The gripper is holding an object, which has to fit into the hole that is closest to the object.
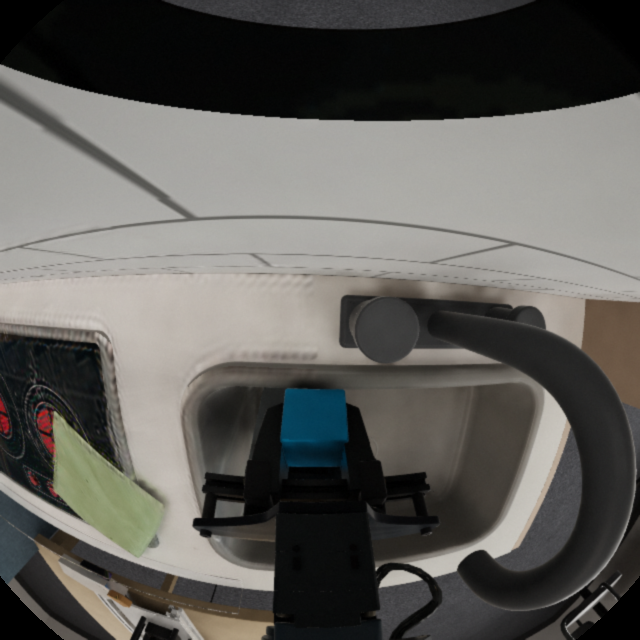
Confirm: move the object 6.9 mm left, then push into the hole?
Not yet. Swing the object's tail end 6° to the far side, pivoting on its leading end. Then make that move, and slide it straight in.
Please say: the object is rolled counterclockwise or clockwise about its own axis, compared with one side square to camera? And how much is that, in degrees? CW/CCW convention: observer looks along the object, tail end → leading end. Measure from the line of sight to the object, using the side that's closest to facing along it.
counterclockwise, 4°
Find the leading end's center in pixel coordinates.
(313, 442)
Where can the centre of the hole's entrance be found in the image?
(300, 447)
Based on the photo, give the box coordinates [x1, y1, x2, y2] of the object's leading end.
[283, 418, 342, 468]
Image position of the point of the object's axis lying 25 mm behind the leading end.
(315, 418)
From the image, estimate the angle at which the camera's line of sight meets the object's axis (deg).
28°
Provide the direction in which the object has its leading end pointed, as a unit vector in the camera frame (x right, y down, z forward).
[-0.06, 0.79, 0.61]
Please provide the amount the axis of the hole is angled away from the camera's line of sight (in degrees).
32°
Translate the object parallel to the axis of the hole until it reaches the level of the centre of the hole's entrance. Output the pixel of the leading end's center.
(312, 448)
